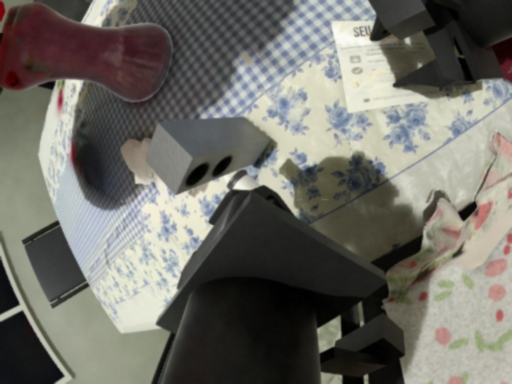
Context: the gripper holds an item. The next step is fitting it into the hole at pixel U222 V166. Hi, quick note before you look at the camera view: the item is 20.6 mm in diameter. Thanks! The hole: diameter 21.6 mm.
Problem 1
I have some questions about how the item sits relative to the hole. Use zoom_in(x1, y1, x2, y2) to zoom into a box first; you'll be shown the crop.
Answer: zoom_in(170, 120, 270, 220)
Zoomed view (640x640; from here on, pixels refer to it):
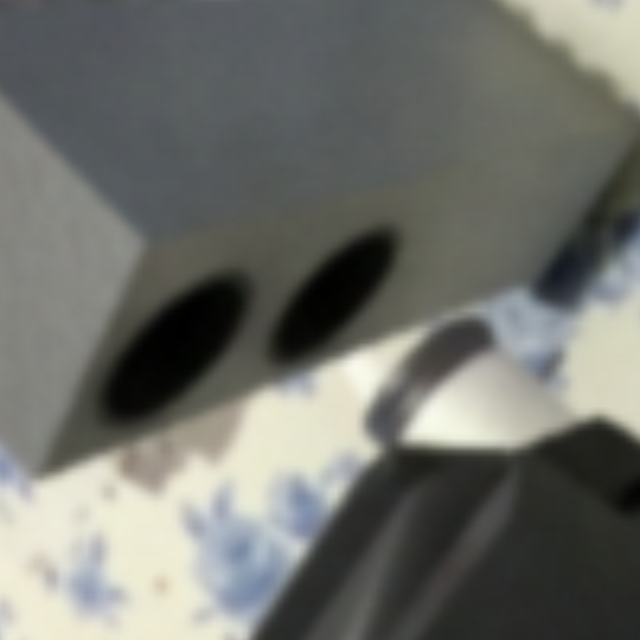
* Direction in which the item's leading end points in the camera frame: [-0.72, -0.67, 0.20]
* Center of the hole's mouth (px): (335, 296)
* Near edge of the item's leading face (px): (401, 357)
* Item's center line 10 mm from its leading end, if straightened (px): (477, 428)
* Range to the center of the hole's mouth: 20.5 cm

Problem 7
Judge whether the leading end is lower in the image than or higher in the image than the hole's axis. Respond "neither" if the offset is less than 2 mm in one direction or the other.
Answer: neither

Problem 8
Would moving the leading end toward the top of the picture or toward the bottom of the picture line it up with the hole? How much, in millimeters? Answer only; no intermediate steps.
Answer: Down, 0.2 mm

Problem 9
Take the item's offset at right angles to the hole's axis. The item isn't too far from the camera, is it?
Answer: No, it isn't.

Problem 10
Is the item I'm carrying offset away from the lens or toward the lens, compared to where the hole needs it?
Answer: It's offset toward the lens.
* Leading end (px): (420, 375)
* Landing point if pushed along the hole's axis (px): (312, 272)
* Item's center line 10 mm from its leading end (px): (477, 428)
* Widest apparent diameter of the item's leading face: 165 px
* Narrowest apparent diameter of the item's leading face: 49 px
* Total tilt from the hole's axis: 1.5 degrees
